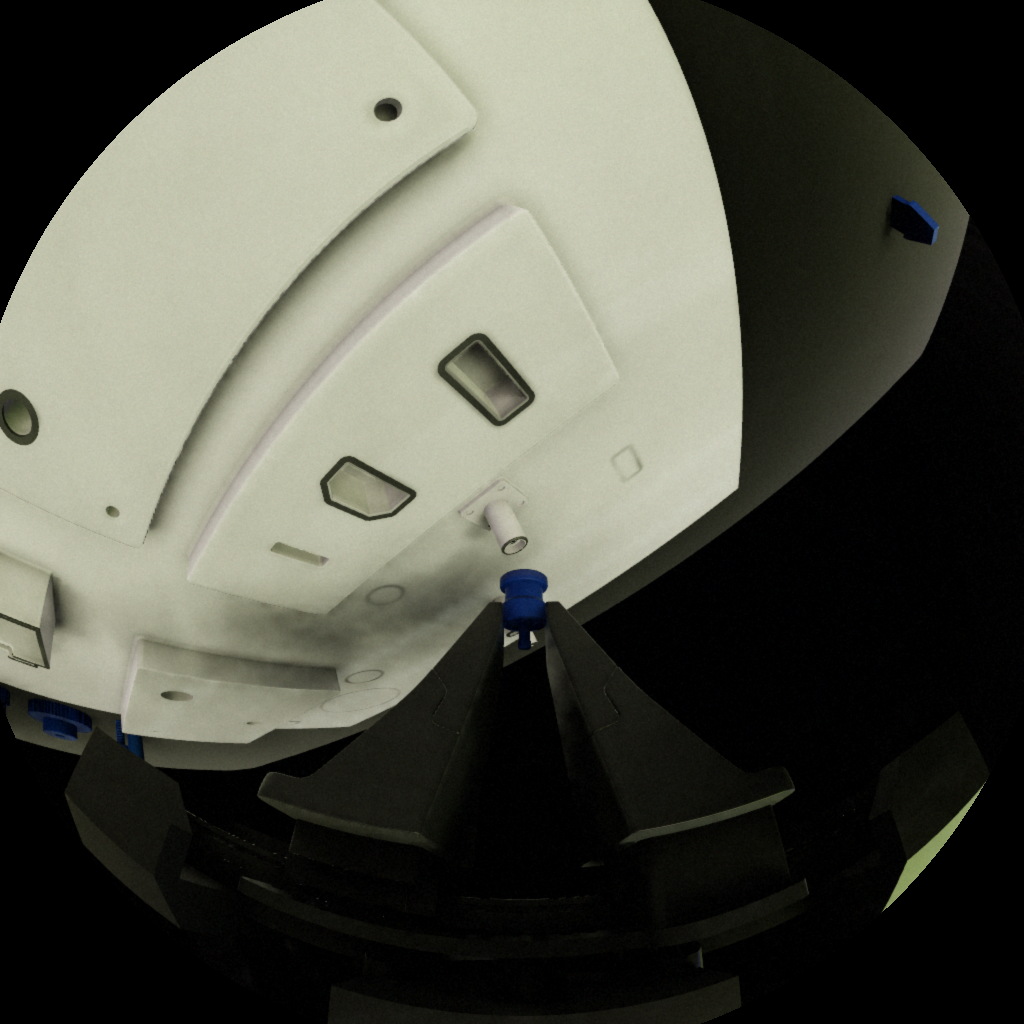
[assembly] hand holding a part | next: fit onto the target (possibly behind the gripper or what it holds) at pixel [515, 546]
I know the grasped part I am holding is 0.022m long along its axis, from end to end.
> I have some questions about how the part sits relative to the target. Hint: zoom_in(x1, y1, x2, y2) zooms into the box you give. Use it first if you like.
zoom_in(460, 500, 640, 680)
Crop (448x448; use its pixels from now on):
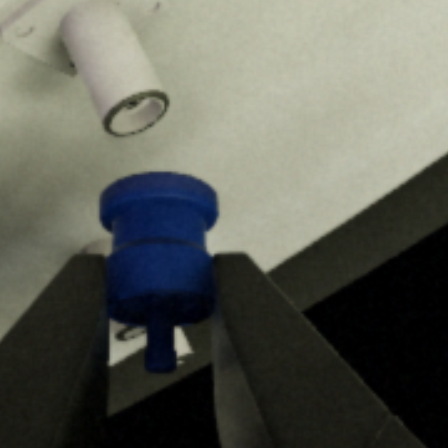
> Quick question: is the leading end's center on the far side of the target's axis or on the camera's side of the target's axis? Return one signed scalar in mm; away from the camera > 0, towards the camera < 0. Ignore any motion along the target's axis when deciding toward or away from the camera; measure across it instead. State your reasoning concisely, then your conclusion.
Leading end at (158, 197), target at (137, 116)
Gap along the axis ≈ 6.8 mm
Pushed straight on, it lands at (136, 151)
Its miss has a component of 31.2 px away from the camera
Scale that way ≈ 3.74 px/mm
Offset = 31.2 / 3.74 = 8.3 mm
=> 8.3
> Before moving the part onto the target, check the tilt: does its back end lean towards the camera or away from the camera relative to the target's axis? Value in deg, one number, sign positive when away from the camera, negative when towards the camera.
-6
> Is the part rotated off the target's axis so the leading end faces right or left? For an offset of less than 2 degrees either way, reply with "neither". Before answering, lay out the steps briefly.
Leading end at (158, 197)
20 mm back along its center line: (160, 355)
If it were straight, that would be at (229, 341)
The difference has a component of 67.2 px left
At about 8.88 px/mm, that's 67.2 / 8.88 = 7.6 mm
Its back end leans asin(7.6 / 20) = 22° that way, so its leading end points right
=> right
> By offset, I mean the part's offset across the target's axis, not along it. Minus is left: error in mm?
-2.0 mm
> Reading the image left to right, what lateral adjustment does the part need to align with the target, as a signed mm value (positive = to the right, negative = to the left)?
+2.0 mm
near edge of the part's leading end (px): (147, 170)
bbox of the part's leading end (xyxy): [99, 170, 217, 221]
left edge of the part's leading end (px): (101, 203)
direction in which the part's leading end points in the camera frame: [0.00, -0.81, 0.59]
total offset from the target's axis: 8.6 mm
